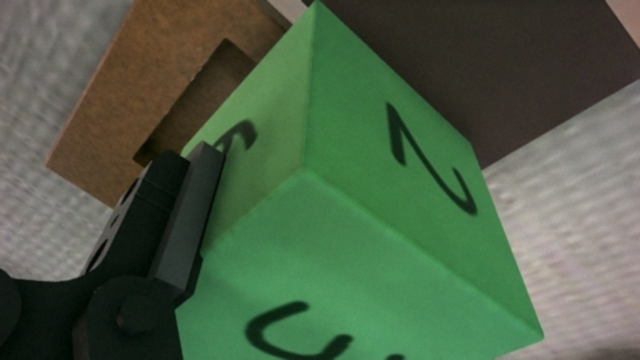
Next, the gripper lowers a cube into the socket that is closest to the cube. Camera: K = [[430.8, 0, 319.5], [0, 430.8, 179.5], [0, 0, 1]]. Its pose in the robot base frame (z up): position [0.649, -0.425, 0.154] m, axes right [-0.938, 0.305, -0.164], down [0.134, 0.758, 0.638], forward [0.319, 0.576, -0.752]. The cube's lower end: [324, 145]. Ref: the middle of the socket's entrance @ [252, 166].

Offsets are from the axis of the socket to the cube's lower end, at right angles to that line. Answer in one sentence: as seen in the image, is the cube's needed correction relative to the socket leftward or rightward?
Its needed correction is leftward.
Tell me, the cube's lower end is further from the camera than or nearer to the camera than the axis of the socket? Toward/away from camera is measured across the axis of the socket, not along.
nearer
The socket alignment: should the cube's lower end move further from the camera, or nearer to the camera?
further
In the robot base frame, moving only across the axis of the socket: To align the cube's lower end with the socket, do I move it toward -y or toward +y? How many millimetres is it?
8.8 mm +y
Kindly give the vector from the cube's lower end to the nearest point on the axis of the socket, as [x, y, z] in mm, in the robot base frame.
[32.7, 8.8, 0.0]
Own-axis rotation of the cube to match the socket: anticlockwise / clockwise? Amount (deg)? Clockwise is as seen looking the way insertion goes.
1.0 deg anticlockwise
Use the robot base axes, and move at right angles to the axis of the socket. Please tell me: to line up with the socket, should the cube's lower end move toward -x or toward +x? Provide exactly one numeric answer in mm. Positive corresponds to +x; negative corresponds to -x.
32.7
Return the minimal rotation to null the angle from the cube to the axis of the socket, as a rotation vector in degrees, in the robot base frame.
[4, 7, 0]
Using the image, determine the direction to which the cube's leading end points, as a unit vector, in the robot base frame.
[0.12, -0.07, -0.99]
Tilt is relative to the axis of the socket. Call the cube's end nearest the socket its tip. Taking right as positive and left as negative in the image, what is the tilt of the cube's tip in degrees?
-8.1°
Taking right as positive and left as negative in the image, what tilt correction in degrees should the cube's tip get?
8.1°
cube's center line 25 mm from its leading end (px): [323, 200]
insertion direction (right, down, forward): [0.16, -0.64, 0.75]
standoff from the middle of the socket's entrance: 8.0 mm
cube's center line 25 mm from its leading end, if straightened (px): [310, 197]
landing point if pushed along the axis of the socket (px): [328, 131]
